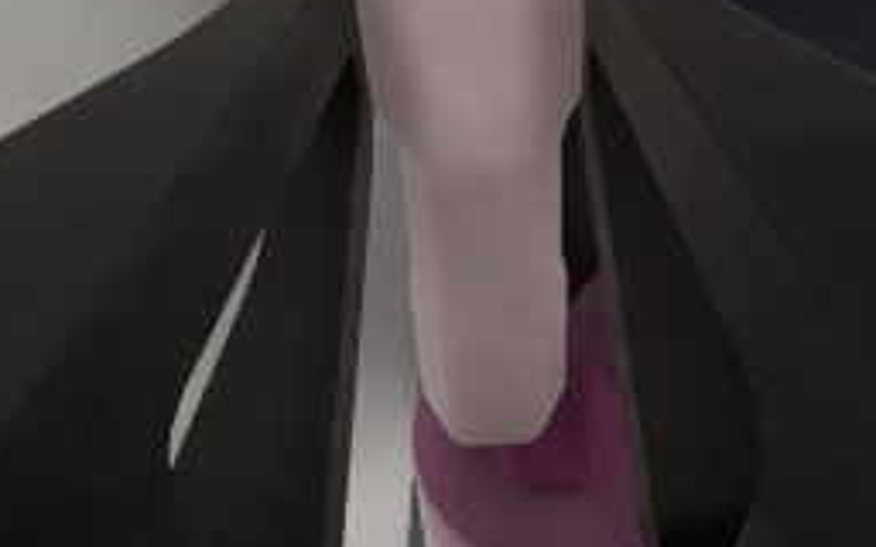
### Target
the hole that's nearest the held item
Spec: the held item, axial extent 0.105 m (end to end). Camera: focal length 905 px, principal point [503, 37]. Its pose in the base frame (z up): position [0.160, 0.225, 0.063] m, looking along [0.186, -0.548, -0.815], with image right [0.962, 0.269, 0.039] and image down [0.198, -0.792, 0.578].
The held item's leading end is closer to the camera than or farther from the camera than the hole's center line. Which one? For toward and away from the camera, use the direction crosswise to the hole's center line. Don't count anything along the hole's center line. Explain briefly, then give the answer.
Leading end at [494, 389], hole at [555, 421]
Gap along the axis ≈ 3.7 mm
Pushed straight in, it lands at [495, 405]
Its miss has a component of 16.7 px farther from the camera
Scale that way ≈ 6.71 px/mm
Offset = 16.7 / 6.71 = 2.5 mm
=> Farther
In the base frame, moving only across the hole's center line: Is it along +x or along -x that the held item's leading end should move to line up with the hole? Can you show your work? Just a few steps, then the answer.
Move right ≈ 8.2 mm, along [0.96, 0.29, 0.04]
Move farther from the camera ≈ -2.5 mm, along [0.04, 0.01, -1.00]
x: 8.2 × 0.96 + -2.5 × 0.04 = 7.8 mm
=> +x
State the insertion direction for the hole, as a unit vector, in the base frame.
[0.29, -0.96, 0.00]
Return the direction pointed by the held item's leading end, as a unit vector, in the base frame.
[0.30, -0.95, 0.03]
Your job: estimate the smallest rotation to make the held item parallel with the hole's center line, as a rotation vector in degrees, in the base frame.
[2, 1, 0]
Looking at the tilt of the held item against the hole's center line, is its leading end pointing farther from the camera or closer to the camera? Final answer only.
Closer
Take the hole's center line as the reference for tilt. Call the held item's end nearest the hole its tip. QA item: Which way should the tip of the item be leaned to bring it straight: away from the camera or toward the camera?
The tip should be leaned 2° away from the camera.
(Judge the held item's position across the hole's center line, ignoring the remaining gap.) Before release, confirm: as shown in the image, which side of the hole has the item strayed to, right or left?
Left
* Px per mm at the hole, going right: 7.4
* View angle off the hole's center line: 32 deg
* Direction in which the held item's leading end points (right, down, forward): [0.03, 0.83, 0.55]
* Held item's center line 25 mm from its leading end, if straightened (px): [488, 266]
